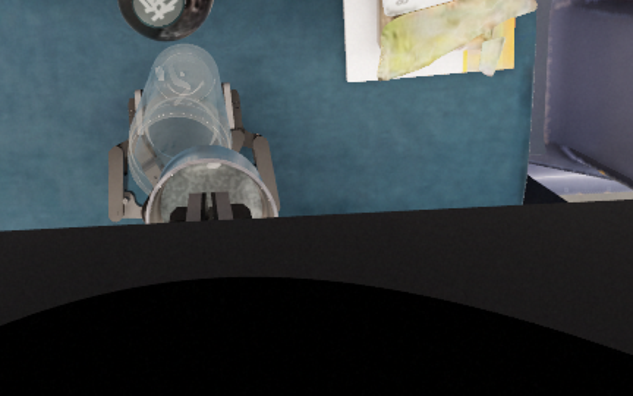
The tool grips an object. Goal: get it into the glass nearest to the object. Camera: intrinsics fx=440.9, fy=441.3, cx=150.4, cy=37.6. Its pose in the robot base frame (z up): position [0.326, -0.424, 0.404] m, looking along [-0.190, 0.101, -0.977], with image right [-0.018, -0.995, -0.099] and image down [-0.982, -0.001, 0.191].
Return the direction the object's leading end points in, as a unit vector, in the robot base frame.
[-0.11, -0.01, -0.99]
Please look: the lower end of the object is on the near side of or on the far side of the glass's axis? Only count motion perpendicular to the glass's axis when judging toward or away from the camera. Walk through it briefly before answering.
Leading end at (210, 198), glass at (178, 159)
Gap along the axis ≈ 70.6 mm
Pushed straight in, it lands at (206, 132)
Its miss has a component of 28.3 px to the near side
Scale that way ≈ 1.57 px/mm
Offset = 28.3 / 1.57 = 18.0 mm
Final answer: near side
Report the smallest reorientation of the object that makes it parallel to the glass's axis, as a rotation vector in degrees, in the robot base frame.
[1, -6, 0]
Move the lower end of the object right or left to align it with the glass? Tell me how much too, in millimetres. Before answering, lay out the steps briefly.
Leading end at (210, 198), glass at (178, 159)
Gap along the axis ≈ 70.6 mm
Pushed straight in, it lands at (206, 132)
Its miss has a component of 27.2 px right
Scale that way ≈ 1.69 px/mm
Offset = 27.2 / 1.69 = 16.1 mm
Final answer: left, 16.1 mm
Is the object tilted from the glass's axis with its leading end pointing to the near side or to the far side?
far side
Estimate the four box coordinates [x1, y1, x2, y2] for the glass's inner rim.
[134, 117, 223, 200]
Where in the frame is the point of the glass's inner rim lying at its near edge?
(179, 116)
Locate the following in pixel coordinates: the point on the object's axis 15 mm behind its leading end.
(210, 214)
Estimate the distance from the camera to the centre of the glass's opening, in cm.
27.5 cm
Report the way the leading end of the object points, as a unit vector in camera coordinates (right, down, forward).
[0.11, -0.09, 0.99]
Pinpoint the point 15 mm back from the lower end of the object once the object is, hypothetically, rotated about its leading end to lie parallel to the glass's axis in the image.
(211, 218)
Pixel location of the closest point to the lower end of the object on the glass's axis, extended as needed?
(172, 233)
